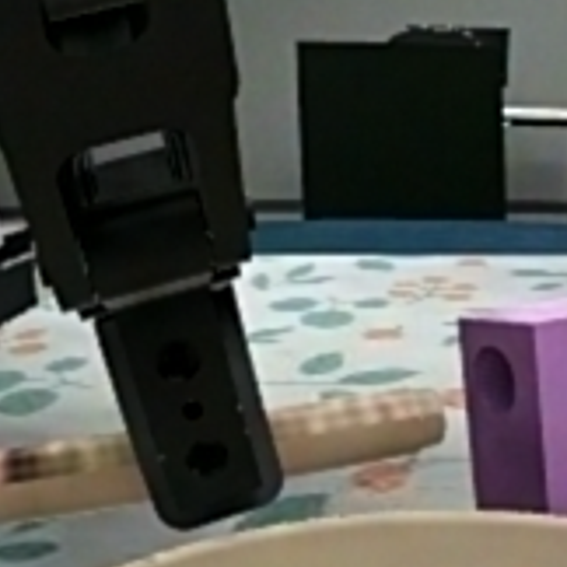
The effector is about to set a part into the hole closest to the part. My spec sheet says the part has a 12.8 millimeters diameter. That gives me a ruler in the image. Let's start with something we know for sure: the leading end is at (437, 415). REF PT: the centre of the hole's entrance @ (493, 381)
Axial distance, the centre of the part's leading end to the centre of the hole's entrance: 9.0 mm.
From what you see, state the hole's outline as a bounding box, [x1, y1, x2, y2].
[473, 345, 515, 416]

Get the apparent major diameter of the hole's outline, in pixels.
72 px

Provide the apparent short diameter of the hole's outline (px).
40 px

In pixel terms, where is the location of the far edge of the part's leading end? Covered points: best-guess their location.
(428, 417)

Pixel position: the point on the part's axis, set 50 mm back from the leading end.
(170, 461)

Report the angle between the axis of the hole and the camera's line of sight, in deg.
57 degrees

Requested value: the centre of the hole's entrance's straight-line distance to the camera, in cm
15.3 cm

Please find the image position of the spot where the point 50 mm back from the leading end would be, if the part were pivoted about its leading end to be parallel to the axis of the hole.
(177, 473)

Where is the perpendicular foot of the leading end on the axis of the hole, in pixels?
(452, 390)

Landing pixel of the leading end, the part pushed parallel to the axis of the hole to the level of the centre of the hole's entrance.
(477, 405)

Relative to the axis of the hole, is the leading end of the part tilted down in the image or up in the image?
down

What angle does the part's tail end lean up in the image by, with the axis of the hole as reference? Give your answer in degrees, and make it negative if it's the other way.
2

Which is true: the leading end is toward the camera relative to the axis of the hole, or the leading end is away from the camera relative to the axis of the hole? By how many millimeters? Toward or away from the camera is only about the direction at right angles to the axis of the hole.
away, 7.6 mm

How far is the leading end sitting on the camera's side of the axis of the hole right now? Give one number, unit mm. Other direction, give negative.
-7.6

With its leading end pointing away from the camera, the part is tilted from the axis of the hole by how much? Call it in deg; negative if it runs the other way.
-10

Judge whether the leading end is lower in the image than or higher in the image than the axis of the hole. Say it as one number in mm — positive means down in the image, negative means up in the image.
3.9
